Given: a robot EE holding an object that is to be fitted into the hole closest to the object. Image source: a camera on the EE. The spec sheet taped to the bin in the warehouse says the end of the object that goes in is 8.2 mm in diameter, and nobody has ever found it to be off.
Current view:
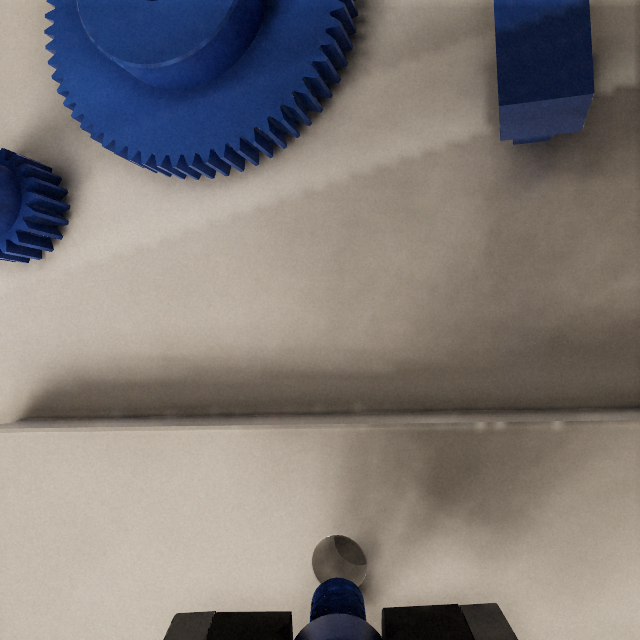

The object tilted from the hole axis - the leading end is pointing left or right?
Left
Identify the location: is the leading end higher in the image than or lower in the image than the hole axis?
Lower
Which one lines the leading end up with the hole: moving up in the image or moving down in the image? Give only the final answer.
Up
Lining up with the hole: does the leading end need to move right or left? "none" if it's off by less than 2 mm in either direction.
none
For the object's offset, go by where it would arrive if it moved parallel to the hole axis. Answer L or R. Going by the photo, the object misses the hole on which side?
R
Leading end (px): (337, 603)
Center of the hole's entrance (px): (339, 564)
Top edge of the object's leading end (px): (337, 575)
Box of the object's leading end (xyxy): [311, 575, 364, 630]
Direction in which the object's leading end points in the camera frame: [0.02, 0.06, 1.00]
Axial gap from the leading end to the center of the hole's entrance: 3 mm
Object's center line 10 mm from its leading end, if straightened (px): (319, 629)
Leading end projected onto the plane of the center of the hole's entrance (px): (342, 595)
